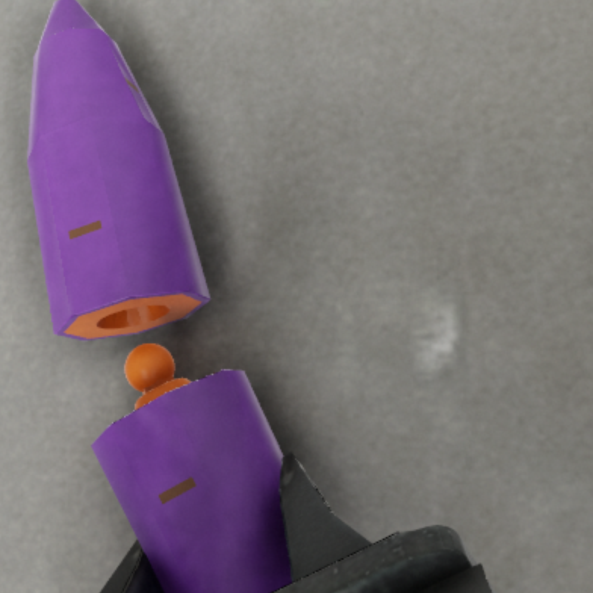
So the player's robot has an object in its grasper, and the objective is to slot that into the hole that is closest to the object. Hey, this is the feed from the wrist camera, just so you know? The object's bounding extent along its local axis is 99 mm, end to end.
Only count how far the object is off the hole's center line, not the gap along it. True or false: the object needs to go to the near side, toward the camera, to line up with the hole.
False

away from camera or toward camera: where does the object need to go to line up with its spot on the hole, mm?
away from camera, 7.3 mm

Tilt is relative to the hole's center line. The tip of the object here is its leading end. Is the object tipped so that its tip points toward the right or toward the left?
Its tip points toward the left.
